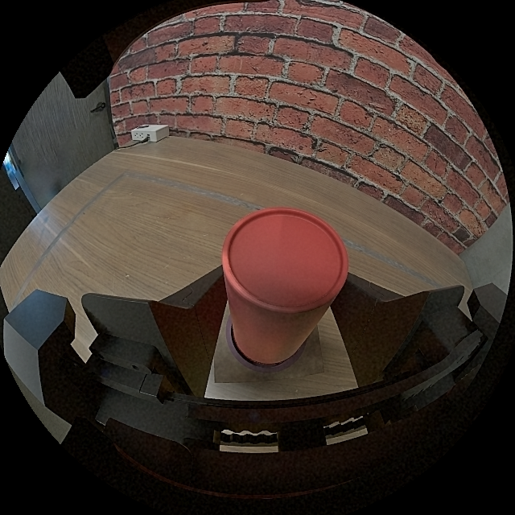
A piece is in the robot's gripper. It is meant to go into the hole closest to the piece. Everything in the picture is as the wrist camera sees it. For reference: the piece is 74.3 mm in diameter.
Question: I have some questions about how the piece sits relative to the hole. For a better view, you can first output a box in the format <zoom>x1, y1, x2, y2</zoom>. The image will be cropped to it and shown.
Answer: <zoom>160, 250, 390, 480</zoom>
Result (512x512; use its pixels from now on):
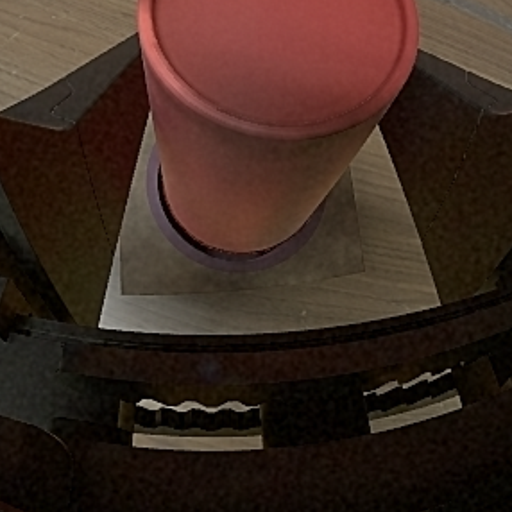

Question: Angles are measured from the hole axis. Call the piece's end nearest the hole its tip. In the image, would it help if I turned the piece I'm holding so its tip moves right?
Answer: No

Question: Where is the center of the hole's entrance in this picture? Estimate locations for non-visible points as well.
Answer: (240, 180)

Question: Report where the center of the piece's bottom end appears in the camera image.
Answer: (242, 176)

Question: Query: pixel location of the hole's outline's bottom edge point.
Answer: (241, 261)

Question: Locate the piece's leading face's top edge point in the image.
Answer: (240, 104)

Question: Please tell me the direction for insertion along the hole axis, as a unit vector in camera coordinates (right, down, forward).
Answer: [-0.16, 0.56, 0.81]

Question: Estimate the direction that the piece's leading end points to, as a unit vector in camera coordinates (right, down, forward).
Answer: [0.00, 0.57, 0.82]

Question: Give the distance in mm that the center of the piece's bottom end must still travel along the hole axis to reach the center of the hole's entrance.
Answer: Unclear from this far: about 0 to 14 mm. A closer look would settle it.

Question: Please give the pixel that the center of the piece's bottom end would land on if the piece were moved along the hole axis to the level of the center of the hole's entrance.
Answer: (239, 179)

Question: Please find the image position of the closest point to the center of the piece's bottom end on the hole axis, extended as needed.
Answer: (243, 177)
